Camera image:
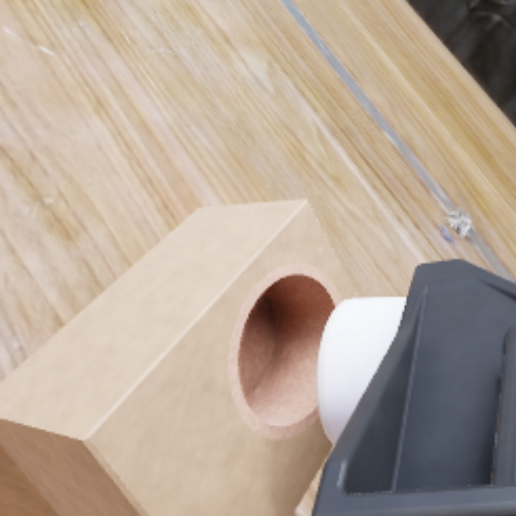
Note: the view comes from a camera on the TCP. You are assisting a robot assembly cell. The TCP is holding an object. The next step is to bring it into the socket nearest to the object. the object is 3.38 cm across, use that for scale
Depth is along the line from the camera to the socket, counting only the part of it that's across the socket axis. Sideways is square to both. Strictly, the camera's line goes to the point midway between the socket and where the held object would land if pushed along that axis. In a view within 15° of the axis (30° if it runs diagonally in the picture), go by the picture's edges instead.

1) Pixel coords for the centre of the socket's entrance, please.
(293, 347)
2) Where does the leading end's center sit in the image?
(347, 370)
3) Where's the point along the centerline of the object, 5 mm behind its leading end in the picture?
(365, 370)
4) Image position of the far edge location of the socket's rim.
(339, 352)
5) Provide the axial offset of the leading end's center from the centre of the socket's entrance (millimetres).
18.8
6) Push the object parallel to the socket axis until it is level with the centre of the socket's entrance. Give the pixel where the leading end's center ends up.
(292, 364)
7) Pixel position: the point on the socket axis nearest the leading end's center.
(348, 352)
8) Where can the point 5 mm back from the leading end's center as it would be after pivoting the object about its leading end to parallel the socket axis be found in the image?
(362, 372)
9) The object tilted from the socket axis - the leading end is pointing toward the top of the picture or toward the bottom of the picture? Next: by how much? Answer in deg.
4.6° down
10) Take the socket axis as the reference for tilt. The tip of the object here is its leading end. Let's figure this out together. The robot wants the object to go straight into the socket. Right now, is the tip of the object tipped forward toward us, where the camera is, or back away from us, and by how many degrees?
Forward toward us, 14.6 degrees.
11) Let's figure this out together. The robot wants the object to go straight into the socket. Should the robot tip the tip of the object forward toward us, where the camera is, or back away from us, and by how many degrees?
Back away from us, 14.6 degrees.
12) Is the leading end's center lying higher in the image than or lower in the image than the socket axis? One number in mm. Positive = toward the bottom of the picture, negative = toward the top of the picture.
4.1
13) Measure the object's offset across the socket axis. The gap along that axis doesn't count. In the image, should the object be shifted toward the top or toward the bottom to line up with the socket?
Toward the top
